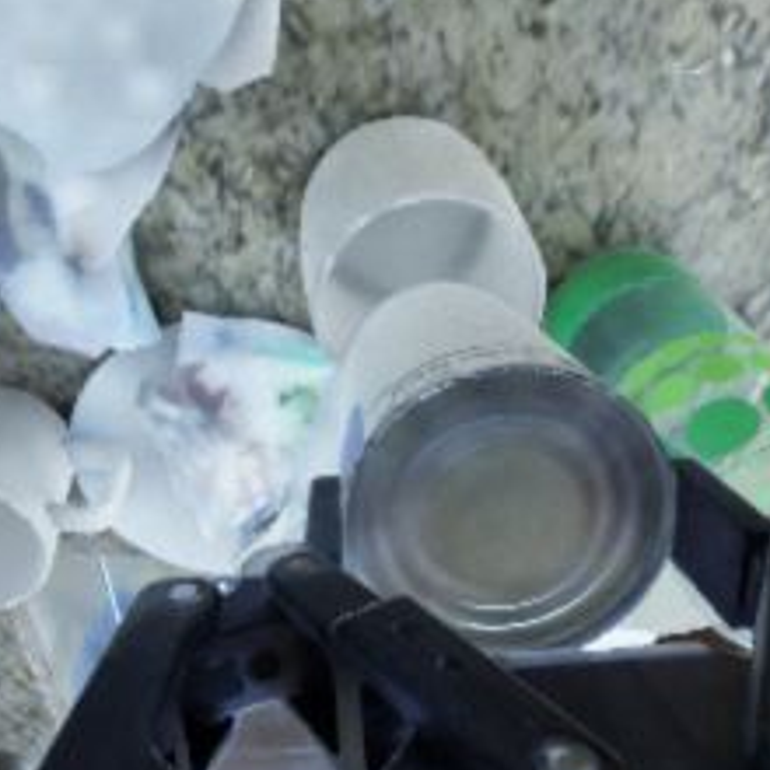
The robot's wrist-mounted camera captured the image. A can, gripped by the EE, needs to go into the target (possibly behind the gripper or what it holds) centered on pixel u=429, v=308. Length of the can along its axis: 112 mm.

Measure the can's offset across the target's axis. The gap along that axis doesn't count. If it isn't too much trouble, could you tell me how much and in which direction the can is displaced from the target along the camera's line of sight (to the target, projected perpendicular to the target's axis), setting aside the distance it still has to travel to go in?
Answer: 20.4 mm away from the camera
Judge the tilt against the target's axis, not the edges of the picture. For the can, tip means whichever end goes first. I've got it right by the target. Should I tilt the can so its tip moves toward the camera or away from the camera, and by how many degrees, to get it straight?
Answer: Tip toward the camera, 15.4°
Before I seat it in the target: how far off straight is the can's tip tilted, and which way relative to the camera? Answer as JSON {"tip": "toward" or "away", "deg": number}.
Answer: {"tip": "away", "deg": 15.4}
